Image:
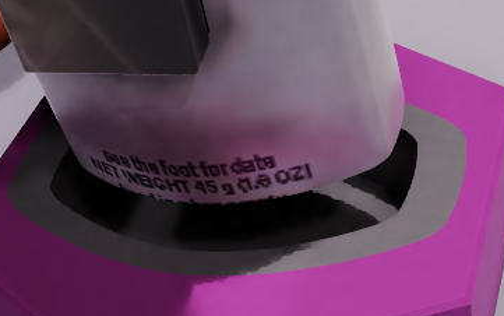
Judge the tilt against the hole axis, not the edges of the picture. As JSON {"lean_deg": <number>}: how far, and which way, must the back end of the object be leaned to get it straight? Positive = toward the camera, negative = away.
{"lean_deg": -5}

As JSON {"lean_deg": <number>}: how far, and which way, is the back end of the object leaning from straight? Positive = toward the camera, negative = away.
{"lean_deg": 5}

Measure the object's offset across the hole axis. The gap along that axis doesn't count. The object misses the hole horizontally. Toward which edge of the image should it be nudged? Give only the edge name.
left

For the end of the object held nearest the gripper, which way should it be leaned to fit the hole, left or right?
right

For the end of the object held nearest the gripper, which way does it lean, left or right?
left
